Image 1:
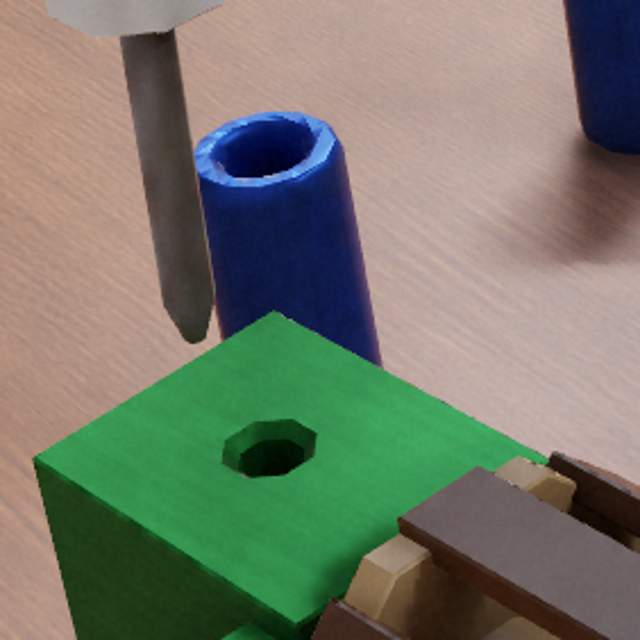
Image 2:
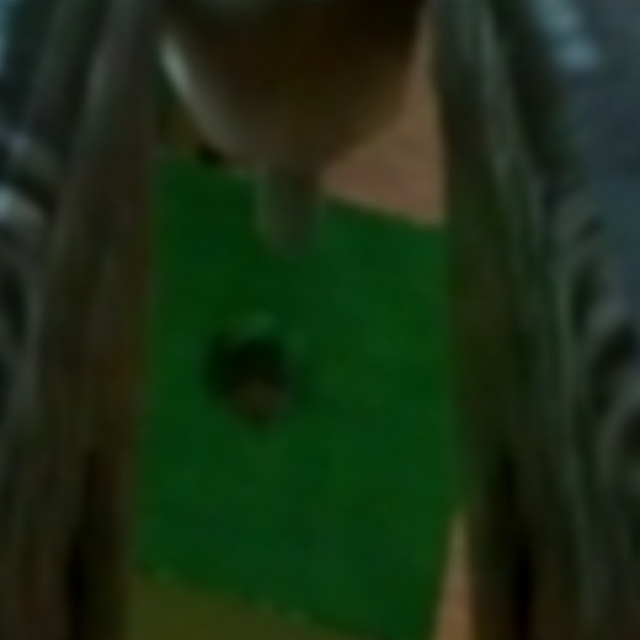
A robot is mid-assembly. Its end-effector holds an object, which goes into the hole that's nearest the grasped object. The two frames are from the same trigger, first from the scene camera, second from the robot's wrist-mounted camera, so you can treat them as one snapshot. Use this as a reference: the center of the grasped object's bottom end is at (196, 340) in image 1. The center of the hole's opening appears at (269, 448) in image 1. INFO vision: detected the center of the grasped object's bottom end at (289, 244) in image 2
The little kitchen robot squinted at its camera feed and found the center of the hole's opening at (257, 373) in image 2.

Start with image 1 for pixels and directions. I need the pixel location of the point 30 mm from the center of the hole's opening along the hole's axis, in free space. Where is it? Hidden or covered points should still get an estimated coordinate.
(208, 150)
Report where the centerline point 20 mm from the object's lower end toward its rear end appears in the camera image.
(162, 129)
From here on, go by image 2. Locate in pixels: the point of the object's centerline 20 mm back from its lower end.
(292, 129)
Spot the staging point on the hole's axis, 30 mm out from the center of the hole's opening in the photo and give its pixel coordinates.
(258, 193)
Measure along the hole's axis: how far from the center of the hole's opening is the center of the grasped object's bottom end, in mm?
13 mm
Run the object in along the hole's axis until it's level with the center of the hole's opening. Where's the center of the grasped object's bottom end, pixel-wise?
(287, 318)
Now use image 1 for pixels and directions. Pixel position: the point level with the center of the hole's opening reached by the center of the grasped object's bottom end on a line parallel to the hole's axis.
(223, 467)
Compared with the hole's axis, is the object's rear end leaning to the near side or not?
No
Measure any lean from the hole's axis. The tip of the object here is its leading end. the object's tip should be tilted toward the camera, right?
no
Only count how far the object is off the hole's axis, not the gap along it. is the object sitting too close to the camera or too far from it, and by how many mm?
too close to the camera, 1 mm
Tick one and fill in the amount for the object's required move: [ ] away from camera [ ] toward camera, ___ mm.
Away from camera, 1 mm
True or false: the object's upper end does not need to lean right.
true
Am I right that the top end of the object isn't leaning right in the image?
No
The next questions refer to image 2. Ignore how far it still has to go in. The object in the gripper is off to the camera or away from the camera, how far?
Away from the camera, 4 mm.
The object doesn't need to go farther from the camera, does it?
No, it doesn't.
